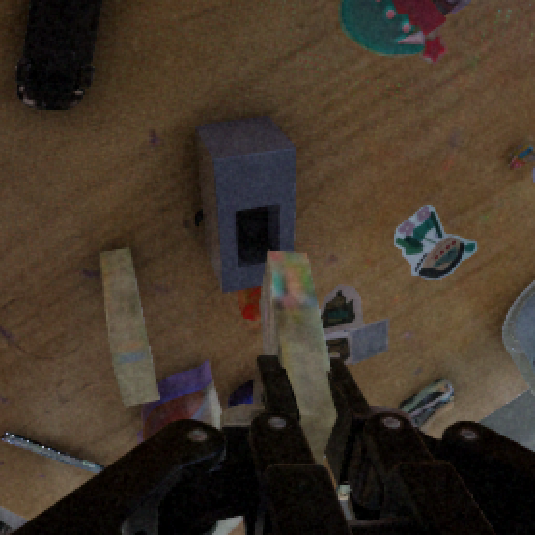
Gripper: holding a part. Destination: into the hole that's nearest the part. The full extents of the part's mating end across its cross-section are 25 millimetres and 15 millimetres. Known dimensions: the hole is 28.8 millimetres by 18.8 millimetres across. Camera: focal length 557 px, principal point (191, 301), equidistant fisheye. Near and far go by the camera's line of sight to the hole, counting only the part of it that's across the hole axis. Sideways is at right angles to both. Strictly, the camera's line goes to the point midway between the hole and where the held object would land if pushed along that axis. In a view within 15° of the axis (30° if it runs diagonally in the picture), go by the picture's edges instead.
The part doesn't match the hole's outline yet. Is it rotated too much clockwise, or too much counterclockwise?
It's rotated too much clockwise.

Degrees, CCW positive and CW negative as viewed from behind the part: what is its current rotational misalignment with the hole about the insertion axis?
-8°
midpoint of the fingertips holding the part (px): (295, 385)

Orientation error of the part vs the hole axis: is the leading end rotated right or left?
right

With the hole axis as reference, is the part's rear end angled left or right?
left
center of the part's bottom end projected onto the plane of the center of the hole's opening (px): (259, 234)
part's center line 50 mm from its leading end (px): (297, 376)

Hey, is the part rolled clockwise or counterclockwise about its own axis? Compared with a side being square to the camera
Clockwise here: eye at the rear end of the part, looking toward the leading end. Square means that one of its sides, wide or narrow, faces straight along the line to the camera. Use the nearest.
clockwise
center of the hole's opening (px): (258, 236)
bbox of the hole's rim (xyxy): [235, 203, 279, 267]

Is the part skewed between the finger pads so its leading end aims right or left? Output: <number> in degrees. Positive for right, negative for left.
+1

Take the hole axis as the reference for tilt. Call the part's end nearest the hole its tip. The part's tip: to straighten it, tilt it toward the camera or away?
Toward, by 6°.

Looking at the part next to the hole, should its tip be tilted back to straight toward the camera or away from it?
Its tip should be tilted back toward the camera.
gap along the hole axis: 30.8 mm
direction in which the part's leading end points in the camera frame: [0.03, -0.64, 0.77]
